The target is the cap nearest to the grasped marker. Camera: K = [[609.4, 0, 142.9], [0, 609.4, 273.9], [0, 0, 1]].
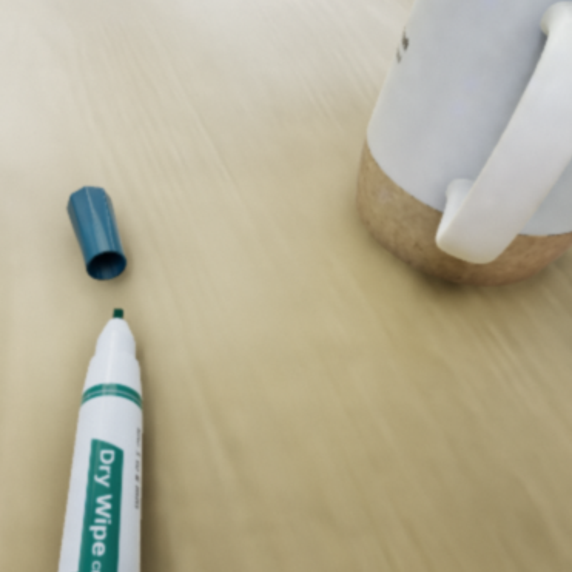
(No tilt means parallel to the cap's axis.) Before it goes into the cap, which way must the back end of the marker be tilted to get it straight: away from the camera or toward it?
The back end must be tilted 7° away from the camera.
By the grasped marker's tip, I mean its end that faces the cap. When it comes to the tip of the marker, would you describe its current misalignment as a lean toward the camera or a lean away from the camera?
Away
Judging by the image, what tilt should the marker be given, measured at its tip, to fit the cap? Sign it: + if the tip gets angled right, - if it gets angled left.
-14°
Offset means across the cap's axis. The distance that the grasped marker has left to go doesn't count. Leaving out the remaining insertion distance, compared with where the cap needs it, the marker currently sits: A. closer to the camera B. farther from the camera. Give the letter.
B
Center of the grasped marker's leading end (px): (118, 310)
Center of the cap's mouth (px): (106, 265)
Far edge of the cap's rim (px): (110, 277)
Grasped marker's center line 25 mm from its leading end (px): (114, 369)
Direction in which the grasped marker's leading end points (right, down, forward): [0.02, -0.67, 0.74]
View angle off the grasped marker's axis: 46°
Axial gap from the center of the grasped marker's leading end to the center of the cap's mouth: 17.7 mm
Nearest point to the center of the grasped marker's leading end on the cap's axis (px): (117, 303)
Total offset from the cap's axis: 3.7 mm
